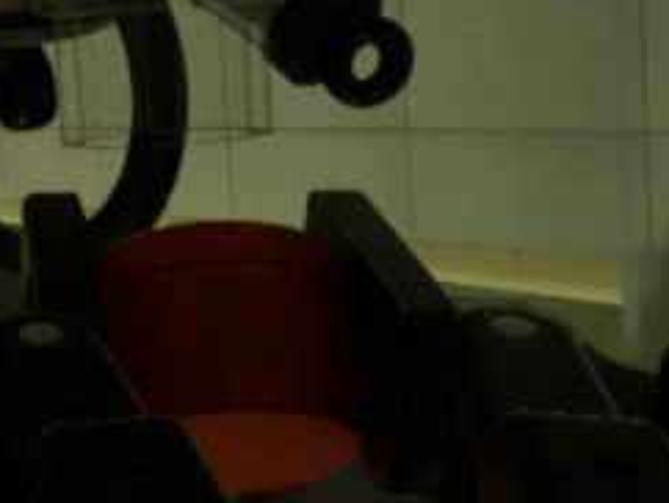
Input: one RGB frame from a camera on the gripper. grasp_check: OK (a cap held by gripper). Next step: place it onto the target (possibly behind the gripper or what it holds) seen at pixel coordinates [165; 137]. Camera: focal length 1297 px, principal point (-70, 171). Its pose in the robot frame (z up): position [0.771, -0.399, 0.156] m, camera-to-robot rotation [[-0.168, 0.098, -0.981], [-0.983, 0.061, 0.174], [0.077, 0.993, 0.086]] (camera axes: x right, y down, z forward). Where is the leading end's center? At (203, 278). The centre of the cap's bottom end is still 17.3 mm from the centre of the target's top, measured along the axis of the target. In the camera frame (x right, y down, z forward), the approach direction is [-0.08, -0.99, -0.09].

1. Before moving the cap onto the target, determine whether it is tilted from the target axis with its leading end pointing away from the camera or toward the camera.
Away
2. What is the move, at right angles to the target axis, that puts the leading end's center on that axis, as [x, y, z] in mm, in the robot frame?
[-4.6, 3.5, 0.0]
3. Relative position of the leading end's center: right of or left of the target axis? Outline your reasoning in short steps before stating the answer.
Leading end at (203, 278), target at (165, 137)
Gap along the axis ≈ 17.3 mm
Pushed straight on, it lands at (195, 138)
Its miss has a component of 29.4 px right
Scale that way ≈ 8.25 px/mm
Offset = 29.4 / 8.25 = 3.6 mm
Answer: Right
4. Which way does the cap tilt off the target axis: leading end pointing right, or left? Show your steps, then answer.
Leading end at (203, 278)
20 mm back along its center line: (223, 436)
If it were straight, that would be at (213, 437)
The difference has a component of 8.5 px right
At about 8.56 px/mm, that's 8.5 / 8.56 = 1.0 mm
Its rear end leans asin(1.0 / 20) = 3° that way, so its leading end points left
Answer: Left
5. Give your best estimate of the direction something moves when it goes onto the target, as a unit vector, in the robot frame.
[0.00, 0.00, -1.00]
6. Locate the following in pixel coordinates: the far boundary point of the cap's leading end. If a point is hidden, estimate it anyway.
(210, 329)
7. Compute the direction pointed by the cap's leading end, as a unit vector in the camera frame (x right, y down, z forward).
[-0.01, -0.86, 0.51]
